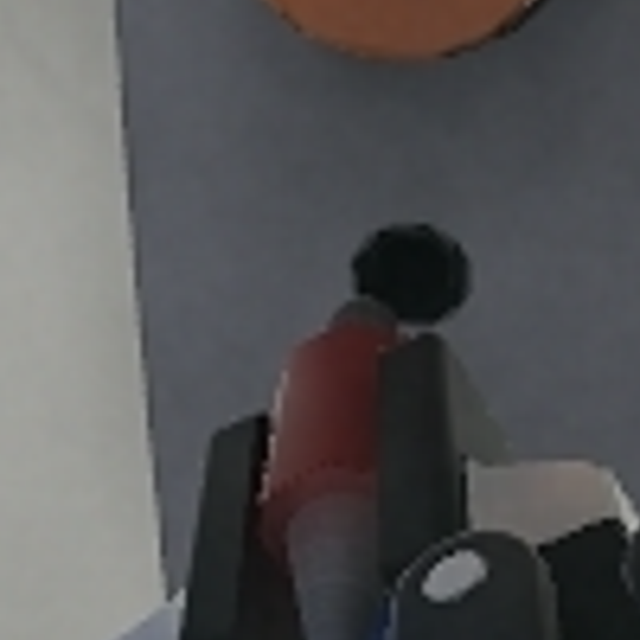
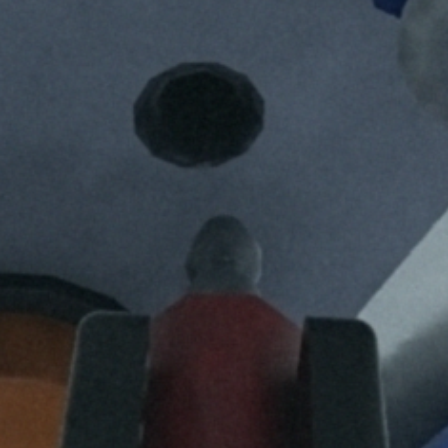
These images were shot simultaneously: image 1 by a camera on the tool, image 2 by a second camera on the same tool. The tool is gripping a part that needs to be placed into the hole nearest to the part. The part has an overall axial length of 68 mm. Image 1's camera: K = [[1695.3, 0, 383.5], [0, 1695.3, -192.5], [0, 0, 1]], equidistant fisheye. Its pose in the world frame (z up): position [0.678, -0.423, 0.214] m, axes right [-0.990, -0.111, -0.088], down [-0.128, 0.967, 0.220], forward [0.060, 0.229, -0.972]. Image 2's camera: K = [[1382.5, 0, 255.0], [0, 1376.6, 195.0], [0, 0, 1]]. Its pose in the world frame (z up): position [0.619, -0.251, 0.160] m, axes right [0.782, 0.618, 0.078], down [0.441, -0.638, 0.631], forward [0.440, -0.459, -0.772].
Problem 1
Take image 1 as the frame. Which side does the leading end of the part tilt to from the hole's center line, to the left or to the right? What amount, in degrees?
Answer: left, 3°
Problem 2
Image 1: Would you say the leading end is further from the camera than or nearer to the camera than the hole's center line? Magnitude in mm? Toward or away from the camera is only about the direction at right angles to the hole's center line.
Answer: nearer, 2.4 mm
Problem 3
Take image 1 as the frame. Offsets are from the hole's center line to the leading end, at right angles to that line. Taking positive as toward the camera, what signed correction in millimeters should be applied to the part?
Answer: -2.4 mm
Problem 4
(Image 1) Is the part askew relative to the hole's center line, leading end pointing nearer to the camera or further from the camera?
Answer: further
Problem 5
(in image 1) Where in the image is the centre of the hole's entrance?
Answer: (410, 277)
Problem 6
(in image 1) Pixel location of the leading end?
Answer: (365, 314)
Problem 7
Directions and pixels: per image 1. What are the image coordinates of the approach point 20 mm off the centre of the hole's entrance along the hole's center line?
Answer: (397, 361)
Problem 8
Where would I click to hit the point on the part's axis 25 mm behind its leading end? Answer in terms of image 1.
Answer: (355, 424)
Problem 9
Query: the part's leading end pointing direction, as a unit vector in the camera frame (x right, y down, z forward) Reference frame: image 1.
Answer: [0.03, -0.17, 0.98]
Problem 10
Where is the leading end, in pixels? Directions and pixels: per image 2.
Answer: (224, 230)
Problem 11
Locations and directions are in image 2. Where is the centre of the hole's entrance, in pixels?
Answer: (199, 116)
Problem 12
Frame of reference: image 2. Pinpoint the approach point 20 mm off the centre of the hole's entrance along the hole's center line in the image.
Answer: (208, 228)
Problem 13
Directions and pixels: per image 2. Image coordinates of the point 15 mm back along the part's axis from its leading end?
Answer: (221, 328)
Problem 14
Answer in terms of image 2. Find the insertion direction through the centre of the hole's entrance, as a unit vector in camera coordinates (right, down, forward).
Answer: [-0.08, -0.63, 0.77]
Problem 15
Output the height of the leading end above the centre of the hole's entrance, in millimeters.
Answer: 14.9 mm
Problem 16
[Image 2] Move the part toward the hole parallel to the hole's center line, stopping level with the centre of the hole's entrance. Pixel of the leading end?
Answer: (216, 148)
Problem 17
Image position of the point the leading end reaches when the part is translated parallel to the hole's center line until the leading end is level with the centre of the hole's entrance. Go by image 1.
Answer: (377, 254)
